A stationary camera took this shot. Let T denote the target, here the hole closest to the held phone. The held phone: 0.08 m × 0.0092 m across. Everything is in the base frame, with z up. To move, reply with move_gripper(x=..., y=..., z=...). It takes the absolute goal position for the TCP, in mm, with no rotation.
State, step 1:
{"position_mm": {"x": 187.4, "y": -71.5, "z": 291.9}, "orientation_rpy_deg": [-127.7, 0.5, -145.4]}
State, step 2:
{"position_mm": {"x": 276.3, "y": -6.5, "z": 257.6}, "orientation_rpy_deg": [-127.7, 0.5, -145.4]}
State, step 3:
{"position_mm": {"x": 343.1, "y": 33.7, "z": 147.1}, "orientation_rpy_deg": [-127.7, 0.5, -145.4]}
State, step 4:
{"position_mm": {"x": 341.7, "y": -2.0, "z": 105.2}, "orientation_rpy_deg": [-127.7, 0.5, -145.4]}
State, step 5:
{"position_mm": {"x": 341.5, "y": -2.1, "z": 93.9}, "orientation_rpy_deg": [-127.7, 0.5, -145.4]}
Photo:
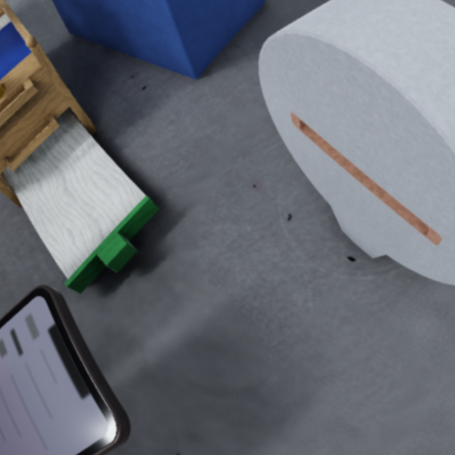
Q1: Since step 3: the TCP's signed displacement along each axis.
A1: {"x": -1.6, "y": -35.8, "z": -53.2}
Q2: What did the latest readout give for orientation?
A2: [-127.7, 0.5, -145.4]
